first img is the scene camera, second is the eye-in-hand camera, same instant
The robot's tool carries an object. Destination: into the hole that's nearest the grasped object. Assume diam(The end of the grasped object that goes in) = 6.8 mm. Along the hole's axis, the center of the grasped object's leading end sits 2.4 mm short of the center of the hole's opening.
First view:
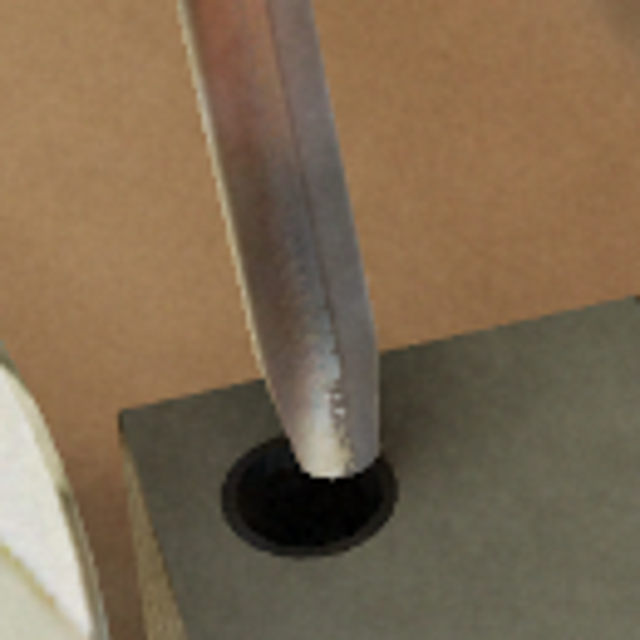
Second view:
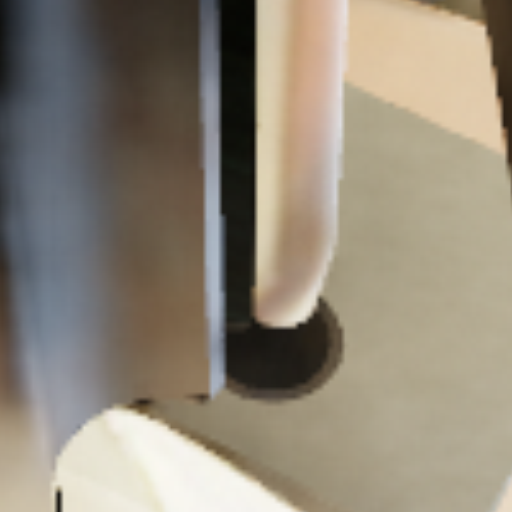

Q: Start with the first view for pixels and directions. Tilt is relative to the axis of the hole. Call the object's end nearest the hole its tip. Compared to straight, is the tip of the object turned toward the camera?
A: Yes
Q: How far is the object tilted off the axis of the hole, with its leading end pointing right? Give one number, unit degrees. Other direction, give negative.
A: 6
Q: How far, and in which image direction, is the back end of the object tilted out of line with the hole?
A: 6° to the left
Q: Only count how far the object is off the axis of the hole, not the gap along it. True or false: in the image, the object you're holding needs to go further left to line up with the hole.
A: True
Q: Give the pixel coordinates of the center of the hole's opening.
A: (308, 493)
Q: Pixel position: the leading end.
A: (338, 451)
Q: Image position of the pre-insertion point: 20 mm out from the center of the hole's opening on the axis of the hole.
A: (286, 236)
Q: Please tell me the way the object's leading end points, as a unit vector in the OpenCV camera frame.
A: [0.21, 0.75, 0.63]
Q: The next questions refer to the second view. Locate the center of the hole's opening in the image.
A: (267, 337)
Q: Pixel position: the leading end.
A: (280, 297)
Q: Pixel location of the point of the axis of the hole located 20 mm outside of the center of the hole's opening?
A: (322, 192)
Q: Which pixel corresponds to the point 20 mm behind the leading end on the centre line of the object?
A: (283, 145)
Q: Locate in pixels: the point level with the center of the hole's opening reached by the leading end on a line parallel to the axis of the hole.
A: (274, 312)
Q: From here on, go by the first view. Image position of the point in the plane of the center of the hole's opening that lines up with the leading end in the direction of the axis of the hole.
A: (340, 480)
